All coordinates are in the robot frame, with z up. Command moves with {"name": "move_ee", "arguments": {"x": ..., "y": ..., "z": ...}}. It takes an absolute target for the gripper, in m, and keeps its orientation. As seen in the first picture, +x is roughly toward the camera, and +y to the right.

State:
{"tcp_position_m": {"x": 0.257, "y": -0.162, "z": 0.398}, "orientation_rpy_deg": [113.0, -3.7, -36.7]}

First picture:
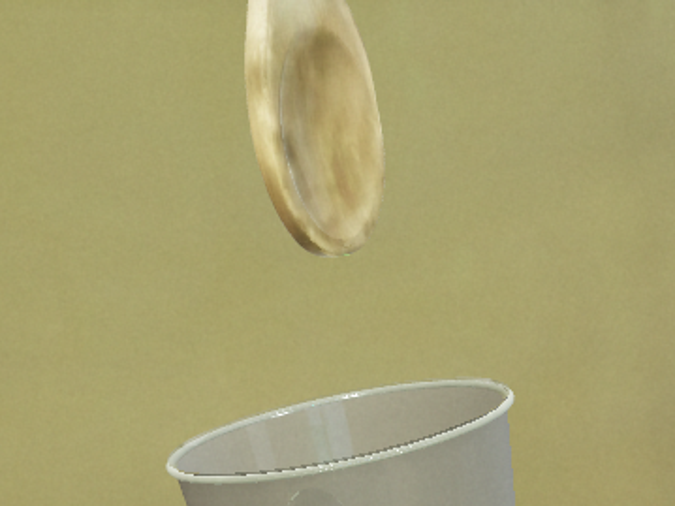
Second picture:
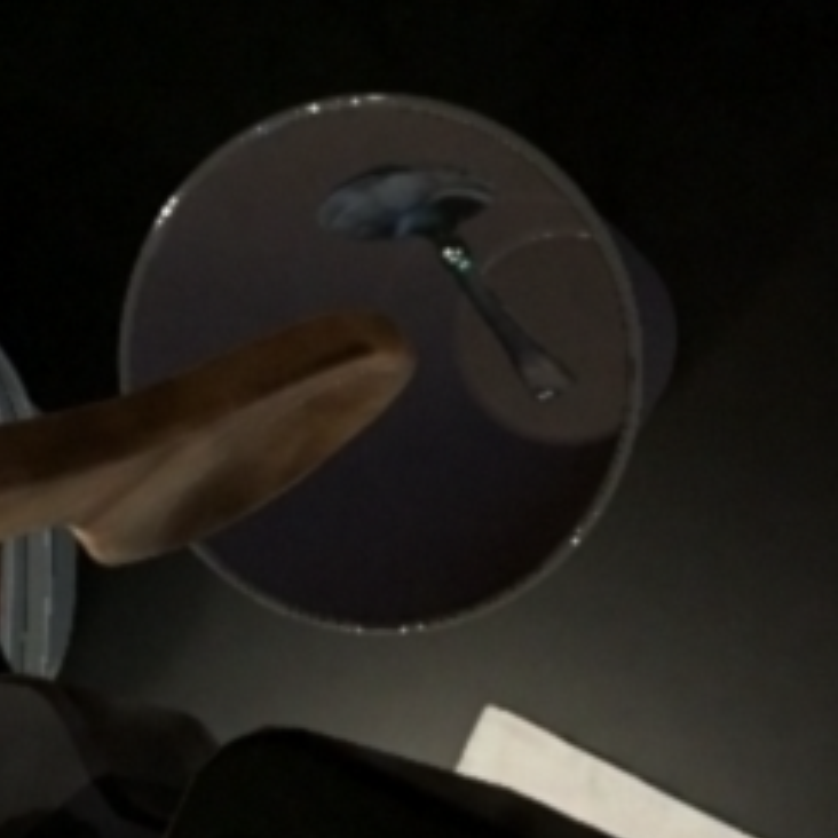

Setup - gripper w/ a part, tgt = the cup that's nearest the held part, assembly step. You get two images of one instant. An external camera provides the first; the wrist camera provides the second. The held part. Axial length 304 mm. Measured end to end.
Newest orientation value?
[113.0, -3.7, -36.7]
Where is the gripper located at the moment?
{"x": 0.257, "y": -0.162, "z": 0.398}
